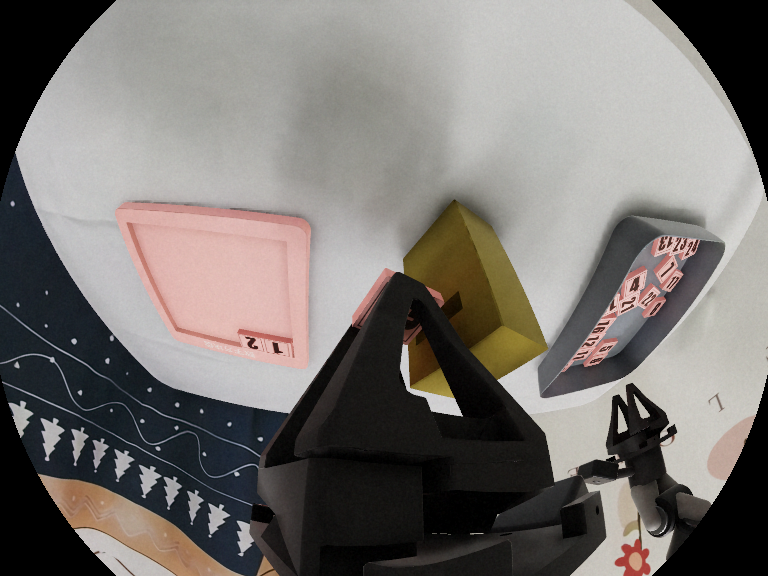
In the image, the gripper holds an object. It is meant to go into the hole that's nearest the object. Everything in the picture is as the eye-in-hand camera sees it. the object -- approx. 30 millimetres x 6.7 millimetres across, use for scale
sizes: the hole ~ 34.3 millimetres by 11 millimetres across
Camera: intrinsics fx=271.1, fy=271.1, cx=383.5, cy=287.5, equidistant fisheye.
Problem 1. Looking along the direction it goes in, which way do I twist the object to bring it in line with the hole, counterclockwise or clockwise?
Twist it 11° clockwise.

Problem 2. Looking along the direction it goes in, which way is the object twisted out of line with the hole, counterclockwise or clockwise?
It's twisted 11° counterclockwise out of line.

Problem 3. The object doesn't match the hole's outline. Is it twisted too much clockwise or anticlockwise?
anticlockwise

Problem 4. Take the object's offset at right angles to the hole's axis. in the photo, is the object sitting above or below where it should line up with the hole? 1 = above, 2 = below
2

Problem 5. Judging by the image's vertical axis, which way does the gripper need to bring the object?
Up

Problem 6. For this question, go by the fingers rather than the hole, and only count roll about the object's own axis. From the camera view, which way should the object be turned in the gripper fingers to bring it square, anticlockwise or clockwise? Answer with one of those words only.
clockwise
